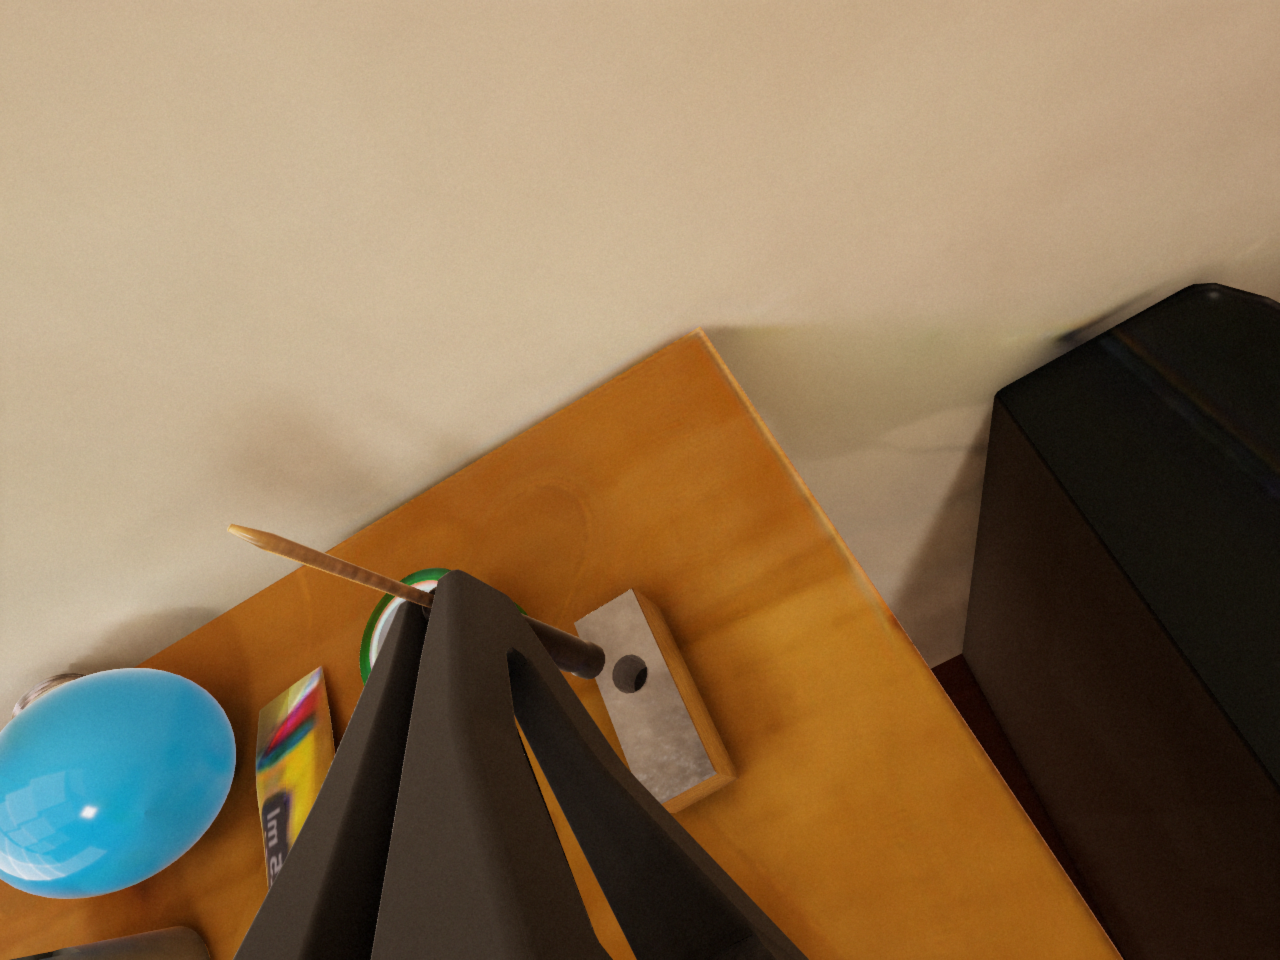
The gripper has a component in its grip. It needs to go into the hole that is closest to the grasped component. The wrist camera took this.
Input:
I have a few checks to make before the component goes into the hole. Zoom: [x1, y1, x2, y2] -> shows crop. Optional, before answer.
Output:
[530, 570, 700, 740]
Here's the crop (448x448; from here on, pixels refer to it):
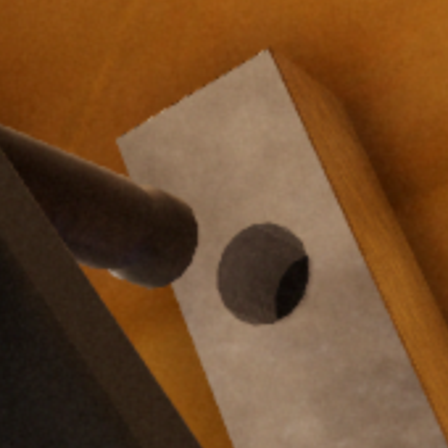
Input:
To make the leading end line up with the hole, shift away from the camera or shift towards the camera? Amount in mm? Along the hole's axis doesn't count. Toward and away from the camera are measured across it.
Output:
Towards, 0.1 mm
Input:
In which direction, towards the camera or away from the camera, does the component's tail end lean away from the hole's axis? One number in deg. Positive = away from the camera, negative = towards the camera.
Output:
6
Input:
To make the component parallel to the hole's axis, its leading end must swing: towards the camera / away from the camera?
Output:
Away
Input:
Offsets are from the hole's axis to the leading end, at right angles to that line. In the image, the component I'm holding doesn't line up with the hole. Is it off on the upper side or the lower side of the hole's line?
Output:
lower
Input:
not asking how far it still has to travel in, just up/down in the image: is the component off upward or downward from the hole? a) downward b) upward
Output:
a
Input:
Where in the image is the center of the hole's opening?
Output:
(262, 273)
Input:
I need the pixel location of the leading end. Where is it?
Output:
(162, 242)
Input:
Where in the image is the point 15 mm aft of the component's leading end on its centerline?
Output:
(53, 201)
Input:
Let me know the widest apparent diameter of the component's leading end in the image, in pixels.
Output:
97 px
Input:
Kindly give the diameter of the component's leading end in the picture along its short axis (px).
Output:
76 px
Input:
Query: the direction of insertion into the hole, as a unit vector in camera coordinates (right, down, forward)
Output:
[0.37, 0.42, 0.83]
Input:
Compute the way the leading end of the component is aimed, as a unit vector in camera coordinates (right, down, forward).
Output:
[0.47, 0.41, 0.78]
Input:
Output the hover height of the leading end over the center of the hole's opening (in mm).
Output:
19.1 mm
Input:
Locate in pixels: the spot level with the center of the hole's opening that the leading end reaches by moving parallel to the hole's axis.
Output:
(256, 285)
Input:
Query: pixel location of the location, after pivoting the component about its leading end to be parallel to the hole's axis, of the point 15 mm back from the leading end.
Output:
(72, 201)
